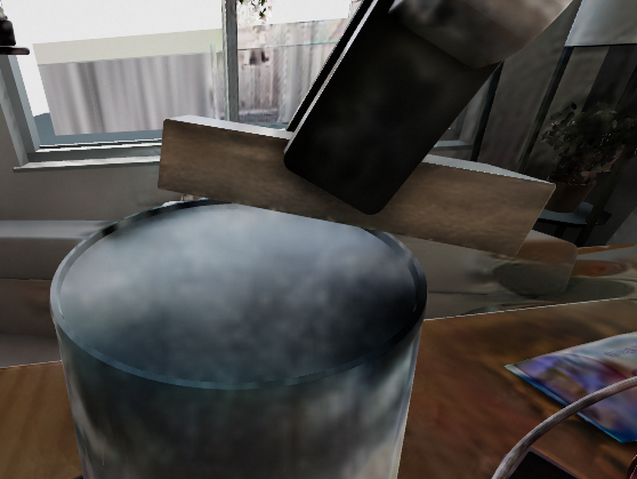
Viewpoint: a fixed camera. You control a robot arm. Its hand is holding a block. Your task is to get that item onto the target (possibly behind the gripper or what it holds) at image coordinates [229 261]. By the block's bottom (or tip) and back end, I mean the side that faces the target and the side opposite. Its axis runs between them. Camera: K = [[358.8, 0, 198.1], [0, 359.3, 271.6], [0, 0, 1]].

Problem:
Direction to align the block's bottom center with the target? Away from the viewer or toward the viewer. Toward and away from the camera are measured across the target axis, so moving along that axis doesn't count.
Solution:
Toward

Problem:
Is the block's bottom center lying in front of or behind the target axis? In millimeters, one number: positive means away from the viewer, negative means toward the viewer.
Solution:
11.6

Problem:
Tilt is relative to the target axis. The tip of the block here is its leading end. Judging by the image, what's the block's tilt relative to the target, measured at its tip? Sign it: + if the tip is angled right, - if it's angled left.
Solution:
-11°

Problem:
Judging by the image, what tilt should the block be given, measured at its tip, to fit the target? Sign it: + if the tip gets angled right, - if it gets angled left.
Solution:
11°

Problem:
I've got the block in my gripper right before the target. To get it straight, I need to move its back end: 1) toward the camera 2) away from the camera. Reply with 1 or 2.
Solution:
1

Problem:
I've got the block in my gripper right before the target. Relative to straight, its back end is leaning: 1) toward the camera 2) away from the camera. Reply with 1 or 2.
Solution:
2

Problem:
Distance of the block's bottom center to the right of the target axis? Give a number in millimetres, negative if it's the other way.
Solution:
20.9

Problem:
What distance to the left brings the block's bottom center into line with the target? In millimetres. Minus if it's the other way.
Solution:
20.9

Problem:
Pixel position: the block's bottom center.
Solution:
(320, 206)

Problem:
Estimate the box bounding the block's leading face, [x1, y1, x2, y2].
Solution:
[156, 170, 516, 258]

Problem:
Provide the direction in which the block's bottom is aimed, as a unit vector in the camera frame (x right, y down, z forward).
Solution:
[-0.14, 0.88, 0.45]

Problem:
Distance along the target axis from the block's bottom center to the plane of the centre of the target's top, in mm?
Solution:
9.5 mm

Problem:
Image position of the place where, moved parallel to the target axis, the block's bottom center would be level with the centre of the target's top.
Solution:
(316, 242)

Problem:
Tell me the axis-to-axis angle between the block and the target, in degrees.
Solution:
12°
